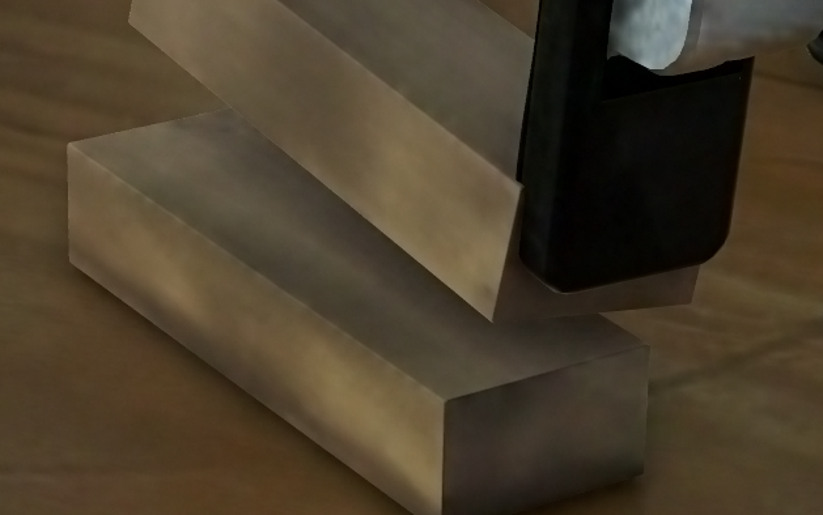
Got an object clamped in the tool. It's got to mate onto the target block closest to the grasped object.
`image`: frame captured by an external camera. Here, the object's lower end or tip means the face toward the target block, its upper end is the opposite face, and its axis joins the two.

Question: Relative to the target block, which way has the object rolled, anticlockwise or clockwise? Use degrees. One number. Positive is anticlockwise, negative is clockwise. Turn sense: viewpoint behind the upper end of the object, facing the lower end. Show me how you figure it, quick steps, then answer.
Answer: Across its lower end, its midline runs from (296, 163) to (490, 151)
Matched to the target block, that would run from (297, 164) to (489, 150)
So it's rolled about 1° clockwise
So: -1
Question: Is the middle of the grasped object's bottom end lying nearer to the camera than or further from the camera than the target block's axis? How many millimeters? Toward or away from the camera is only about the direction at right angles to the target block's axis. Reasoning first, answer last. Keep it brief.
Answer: Lower end at (395, 157), target block at (343, 237)
Gap along the axis ≈ 6.4 mm
Pushed straight on, it lands at (394, 212)
Its miss has a component of 26.0 px further from the camera
Scale that way ≈ 3.79 px/mm
Offset = 26.0 / 3.79 = 6.9 mm
So: 6.9 mm further
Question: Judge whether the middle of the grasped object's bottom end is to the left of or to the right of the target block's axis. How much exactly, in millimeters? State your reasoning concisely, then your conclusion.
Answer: Lower end at (395, 157), target block at (343, 237)
Gap along the axis ≈ 6.4 mm
Pushed straight on, it lands at (394, 212)
Its miss has a component of 50.7 px to the right
Scale that way ≈ 9.52 px/mm
Offset = 50.7 / 9.52 = 5.3 mm
So: 5.3 mm right
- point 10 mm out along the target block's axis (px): (344, 149)
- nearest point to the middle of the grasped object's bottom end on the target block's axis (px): (343, 181)
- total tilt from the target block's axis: 10°
